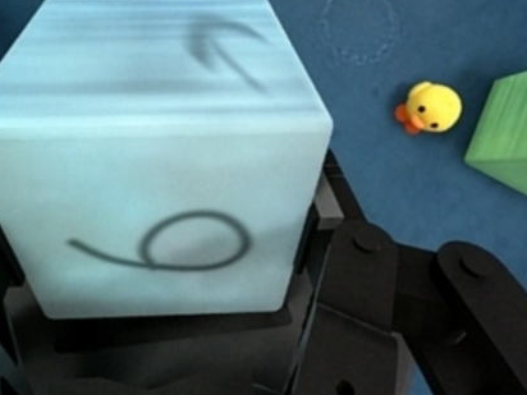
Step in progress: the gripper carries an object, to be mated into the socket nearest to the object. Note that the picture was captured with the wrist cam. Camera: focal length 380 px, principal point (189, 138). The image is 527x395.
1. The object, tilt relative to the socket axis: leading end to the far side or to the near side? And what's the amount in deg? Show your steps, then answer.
If it were straight, the object would be seen about 49° from end-on
It's seen about 39° from end-on
Its rear end leans 49 - 39 = 10° to the near side, so its leading end points to the far side
Final answer: 10° to the far side
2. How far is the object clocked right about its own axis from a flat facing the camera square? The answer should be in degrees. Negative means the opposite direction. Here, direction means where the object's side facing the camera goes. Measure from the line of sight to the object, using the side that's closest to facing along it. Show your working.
Across its leading end, its midline runs from (70, 224) to (258, 219)
Square to the camera, that would run from (69, 227) to (257, 216)
So it's rolled about 2° left
Final answer: -2
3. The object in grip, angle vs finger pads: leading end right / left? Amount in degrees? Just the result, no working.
1° left
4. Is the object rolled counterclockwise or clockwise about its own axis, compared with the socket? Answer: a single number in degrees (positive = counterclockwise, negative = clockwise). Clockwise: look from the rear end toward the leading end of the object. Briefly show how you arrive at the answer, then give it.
Across its leading end, its midline runs from (70, 224) to (258, 219)
Matched to the socket, that would run from (69, 231) to (256, 212)
So it's rolled about 5° clockwise
Final answer: -5
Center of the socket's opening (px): (167, 249)
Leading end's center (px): (165, 221)
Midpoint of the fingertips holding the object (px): (160, 149)
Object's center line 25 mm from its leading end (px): (163, 172)
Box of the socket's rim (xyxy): [51, 186, 295, 355]
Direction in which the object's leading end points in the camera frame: [-0.01, 0.78, 0.63]
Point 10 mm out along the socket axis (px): (167, 229)
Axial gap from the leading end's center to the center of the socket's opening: 13.2 mm
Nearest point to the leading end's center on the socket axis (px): (166, 222)
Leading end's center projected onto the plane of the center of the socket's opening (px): (166, 248)
